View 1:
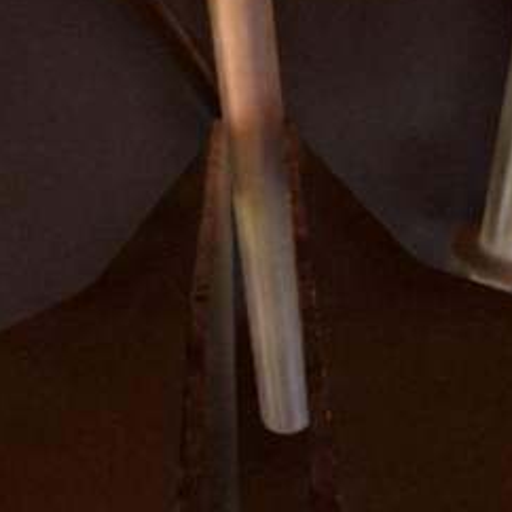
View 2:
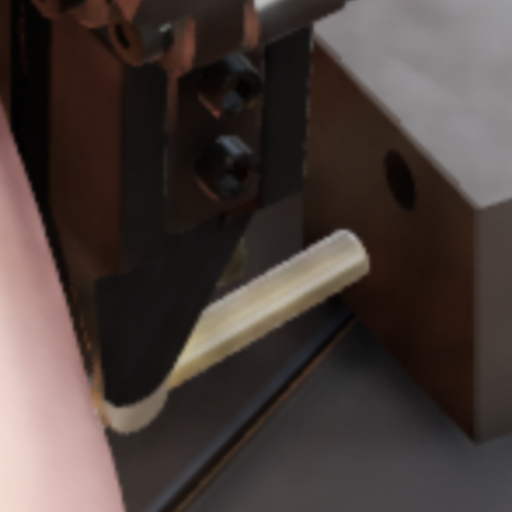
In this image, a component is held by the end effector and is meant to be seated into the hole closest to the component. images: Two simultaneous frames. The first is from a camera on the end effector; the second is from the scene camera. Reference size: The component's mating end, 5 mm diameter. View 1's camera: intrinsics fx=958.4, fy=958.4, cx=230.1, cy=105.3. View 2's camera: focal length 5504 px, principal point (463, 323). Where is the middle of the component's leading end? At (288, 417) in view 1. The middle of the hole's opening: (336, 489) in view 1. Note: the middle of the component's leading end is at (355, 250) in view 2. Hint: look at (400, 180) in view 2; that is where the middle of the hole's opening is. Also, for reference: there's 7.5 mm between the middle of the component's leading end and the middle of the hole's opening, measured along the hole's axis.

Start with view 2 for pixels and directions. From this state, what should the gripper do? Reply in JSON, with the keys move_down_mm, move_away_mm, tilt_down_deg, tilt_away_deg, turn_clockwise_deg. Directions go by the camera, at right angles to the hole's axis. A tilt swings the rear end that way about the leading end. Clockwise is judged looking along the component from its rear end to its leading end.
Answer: {"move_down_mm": -5.1, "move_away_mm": 1.8, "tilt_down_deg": -11, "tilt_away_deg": 0, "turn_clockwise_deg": 0}
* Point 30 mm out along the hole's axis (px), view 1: (364, 238)
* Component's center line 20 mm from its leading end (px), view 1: (266, 233)
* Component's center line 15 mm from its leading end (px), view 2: (229, 324)
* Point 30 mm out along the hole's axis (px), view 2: (123, 274)
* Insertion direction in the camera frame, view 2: [0.87, -0.31, 0.39]
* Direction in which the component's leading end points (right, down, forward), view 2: [0.80, -0.47, 0.38]
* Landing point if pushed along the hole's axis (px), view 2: (423, 227)
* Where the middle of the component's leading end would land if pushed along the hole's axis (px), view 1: (284, 472)
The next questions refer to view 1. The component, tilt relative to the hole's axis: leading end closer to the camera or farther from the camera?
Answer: Closer
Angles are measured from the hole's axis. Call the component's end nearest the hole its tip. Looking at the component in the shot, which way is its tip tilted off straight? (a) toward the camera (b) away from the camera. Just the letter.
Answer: a
